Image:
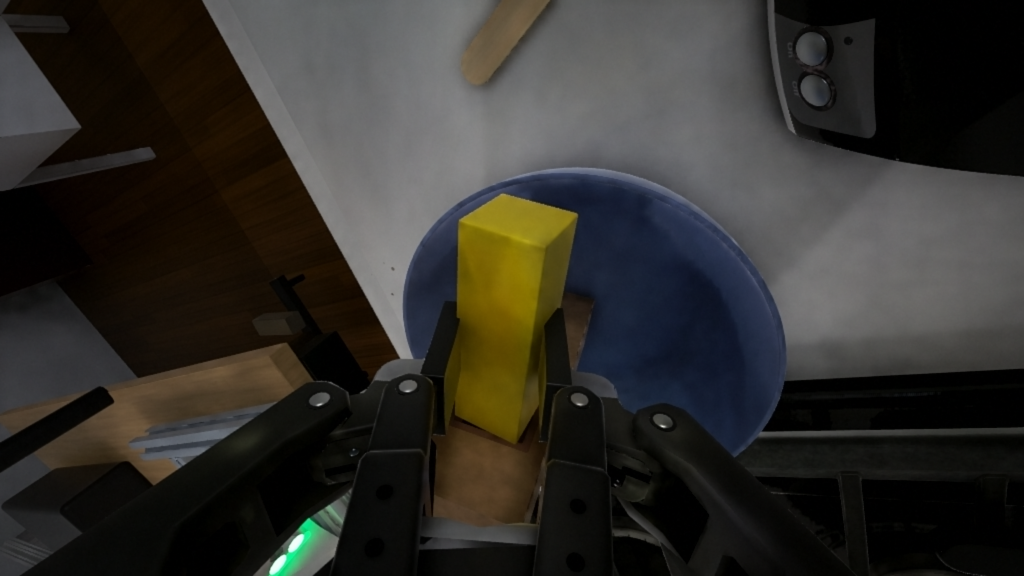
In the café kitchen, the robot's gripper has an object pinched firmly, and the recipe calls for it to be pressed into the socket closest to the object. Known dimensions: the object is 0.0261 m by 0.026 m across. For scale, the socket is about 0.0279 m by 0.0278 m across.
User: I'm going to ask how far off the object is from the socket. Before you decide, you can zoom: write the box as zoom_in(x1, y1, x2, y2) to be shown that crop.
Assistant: zoom_in(230, 90, 620, 480)
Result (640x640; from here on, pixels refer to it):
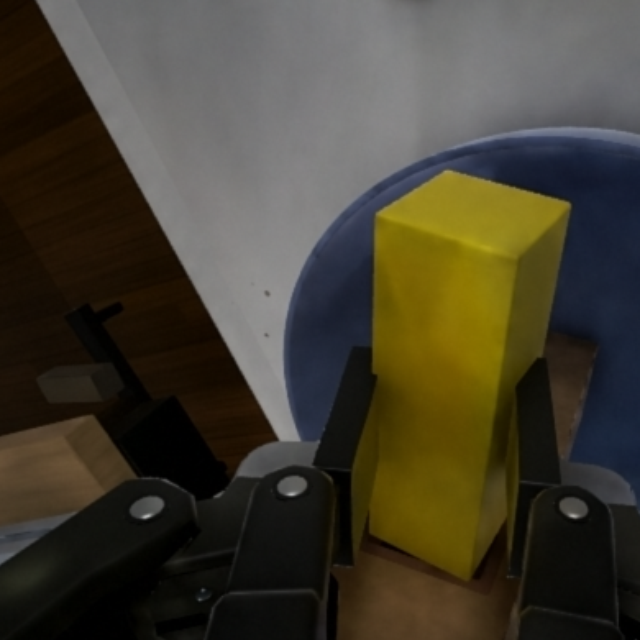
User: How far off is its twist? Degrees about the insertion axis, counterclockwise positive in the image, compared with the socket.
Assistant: -7
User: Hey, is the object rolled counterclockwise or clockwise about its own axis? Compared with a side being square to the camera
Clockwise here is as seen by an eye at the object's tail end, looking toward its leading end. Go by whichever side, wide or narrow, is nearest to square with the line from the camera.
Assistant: clockwise
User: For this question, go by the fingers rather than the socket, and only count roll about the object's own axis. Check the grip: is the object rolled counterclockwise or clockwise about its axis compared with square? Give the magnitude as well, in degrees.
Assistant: 24° clockwise
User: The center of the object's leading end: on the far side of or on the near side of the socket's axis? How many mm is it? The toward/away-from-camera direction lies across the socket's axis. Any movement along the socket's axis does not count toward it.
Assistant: 2 mm to the near side
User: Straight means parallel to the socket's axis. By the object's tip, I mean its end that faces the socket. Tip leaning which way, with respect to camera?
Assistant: Away from the camera.
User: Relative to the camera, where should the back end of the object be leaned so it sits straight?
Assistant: Away from the camera
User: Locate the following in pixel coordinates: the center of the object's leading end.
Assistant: (443, 518)
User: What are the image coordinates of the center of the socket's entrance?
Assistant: (443, 516)
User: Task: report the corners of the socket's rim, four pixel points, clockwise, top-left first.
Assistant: (412, 463), (513, 495), (479, 581), (365, 540)
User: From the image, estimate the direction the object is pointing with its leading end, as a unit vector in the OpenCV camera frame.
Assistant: [-0.09, 0.83, 0.55]
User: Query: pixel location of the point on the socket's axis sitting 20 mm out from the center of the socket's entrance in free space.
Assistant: (450, 455)
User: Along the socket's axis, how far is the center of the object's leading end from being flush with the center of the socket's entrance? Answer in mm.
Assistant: 1 mm
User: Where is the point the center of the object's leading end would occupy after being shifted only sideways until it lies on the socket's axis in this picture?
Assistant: (443, 512)
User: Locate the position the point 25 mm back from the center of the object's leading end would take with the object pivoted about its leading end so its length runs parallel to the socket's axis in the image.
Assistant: (452, 439)
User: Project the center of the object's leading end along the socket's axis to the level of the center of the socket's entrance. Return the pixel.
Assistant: (443, 523)
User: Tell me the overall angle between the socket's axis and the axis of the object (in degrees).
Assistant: 2
